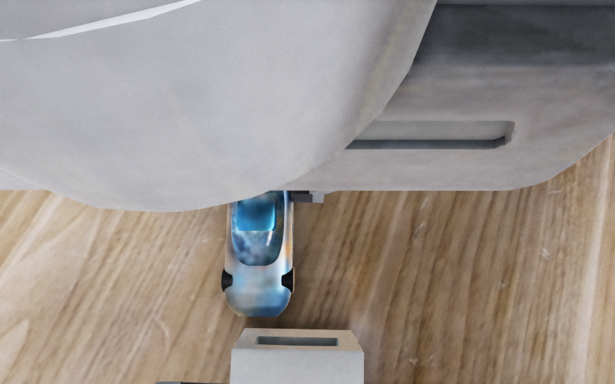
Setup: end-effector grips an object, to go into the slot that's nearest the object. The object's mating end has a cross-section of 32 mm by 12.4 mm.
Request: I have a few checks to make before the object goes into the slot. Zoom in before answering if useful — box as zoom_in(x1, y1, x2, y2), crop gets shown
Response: zoom_in(170, 134, 420, 384)
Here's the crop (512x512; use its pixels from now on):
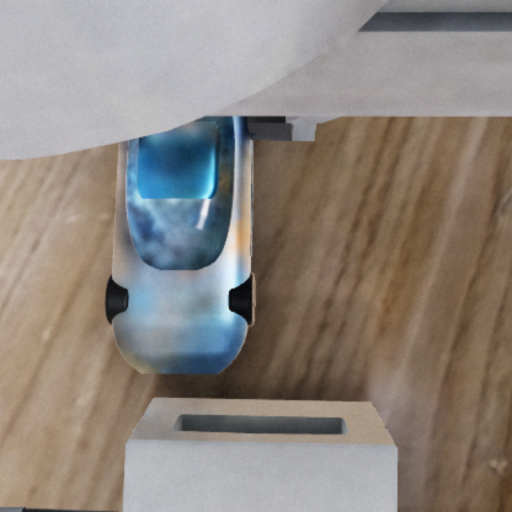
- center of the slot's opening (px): [261, 424]
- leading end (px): [179, 373]
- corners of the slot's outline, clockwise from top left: [178, 414], [343, 417], [350, 435], [171, 431]
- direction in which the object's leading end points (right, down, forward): [0.00, 0.97, -0.24]
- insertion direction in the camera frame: [-0.03, 0.99, -0.11]
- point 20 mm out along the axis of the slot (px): [264, 318]
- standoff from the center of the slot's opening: 5.8 mm
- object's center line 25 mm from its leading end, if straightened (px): [184, 255]
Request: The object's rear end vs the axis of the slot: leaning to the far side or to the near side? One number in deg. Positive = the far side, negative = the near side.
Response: 7
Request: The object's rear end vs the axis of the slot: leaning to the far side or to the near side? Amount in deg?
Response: 7° to the far side
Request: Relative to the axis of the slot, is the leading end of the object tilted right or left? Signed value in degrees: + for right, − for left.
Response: 1
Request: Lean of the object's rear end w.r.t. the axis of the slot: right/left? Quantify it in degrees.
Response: 1° left
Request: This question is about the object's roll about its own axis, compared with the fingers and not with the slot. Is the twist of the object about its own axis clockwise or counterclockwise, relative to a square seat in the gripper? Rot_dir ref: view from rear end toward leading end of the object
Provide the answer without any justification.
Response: clockwise
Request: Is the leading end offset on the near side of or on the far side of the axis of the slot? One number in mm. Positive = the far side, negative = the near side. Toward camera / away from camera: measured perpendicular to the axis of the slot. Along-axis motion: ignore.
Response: 18.1
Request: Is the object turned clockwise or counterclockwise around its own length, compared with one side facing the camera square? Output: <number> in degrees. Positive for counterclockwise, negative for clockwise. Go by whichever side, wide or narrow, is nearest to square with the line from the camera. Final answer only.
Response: -9
